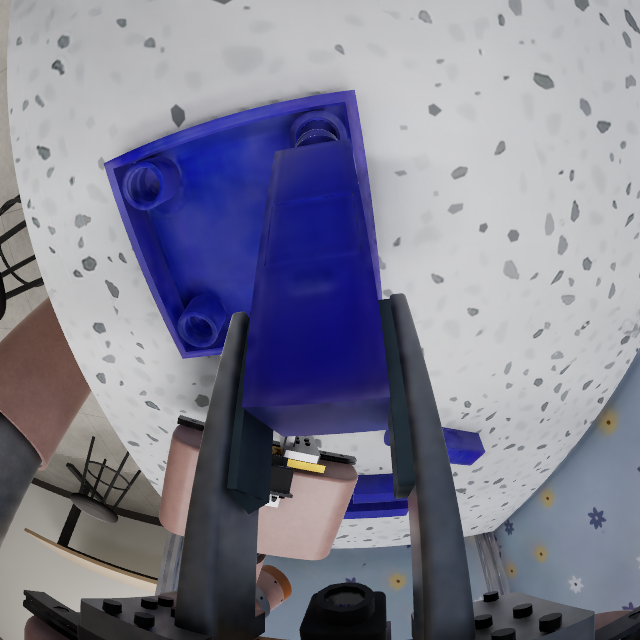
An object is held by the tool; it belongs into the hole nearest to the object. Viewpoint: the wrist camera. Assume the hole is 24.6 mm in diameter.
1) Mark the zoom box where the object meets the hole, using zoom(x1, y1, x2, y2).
zoom(150, 0, 430, 280)
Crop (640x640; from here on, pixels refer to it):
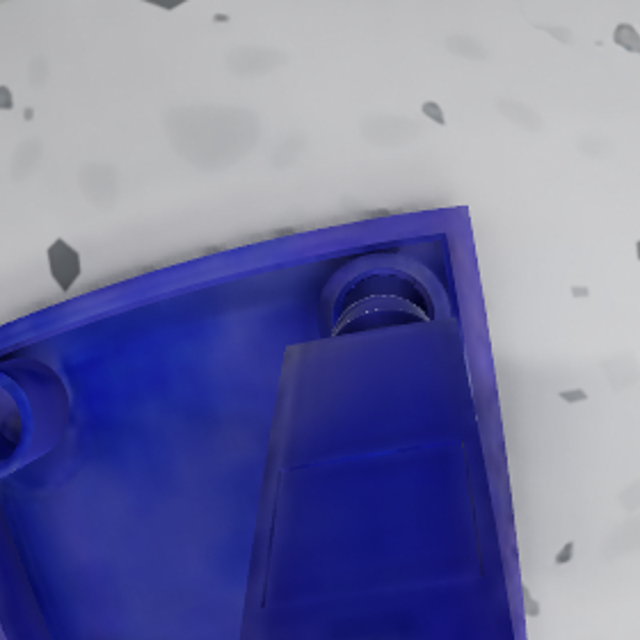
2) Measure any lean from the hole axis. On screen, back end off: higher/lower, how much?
Lower, 25°
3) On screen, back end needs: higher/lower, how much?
Higher, 25°
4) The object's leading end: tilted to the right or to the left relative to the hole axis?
left
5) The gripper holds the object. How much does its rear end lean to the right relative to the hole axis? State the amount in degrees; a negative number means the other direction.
2
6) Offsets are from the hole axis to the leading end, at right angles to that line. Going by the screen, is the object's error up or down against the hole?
The error is down on the screen.
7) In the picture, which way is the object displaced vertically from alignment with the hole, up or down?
Down
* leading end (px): (383, 336)
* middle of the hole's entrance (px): (383, 316)
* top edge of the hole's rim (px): (383, 267)
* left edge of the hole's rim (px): (331, 317)
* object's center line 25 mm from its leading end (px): (385, 397)
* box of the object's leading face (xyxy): [333, 293, 432, 376]
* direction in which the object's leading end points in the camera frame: [-0.02, -0.85, 0.53]
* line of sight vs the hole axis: 2°
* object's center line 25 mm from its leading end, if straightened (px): (380, 342)
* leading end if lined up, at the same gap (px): (380, 319)
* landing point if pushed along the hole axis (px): (385, 330)
